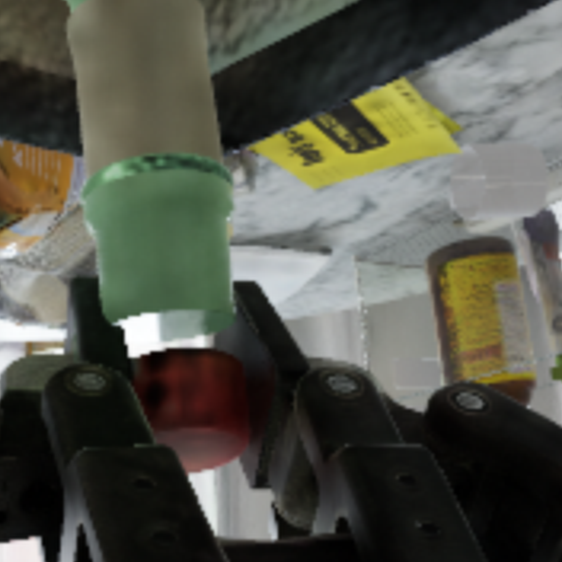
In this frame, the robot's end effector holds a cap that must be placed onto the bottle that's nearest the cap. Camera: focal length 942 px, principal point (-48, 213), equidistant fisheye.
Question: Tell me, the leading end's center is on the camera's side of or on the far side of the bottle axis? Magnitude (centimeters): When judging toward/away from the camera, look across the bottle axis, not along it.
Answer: Unclear from this view: probably between 0.1 cm to the far side and 1.1 cm to the far side. A closer look or another angle would help.

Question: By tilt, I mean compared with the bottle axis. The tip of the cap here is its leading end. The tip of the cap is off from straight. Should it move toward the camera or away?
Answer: toward

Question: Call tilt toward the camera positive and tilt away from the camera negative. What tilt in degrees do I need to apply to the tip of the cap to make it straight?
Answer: +16°

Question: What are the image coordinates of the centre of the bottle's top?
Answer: (169, 327)

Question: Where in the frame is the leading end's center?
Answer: (173, 379)

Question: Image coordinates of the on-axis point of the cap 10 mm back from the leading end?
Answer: (178, 434)

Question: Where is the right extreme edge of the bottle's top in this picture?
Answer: (236, 321)

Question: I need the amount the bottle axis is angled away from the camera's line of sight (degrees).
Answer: 77°

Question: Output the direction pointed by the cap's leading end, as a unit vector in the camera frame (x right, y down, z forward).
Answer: [0.03, -0.80, 0.59]

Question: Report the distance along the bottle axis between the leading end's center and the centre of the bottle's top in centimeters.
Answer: 0.7 cm

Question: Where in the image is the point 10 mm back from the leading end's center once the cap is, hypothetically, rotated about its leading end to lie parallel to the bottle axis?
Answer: (177, 438)

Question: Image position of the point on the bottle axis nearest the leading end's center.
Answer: (173, 372)

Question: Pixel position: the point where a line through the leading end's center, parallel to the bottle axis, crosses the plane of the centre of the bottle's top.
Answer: (170, 336)
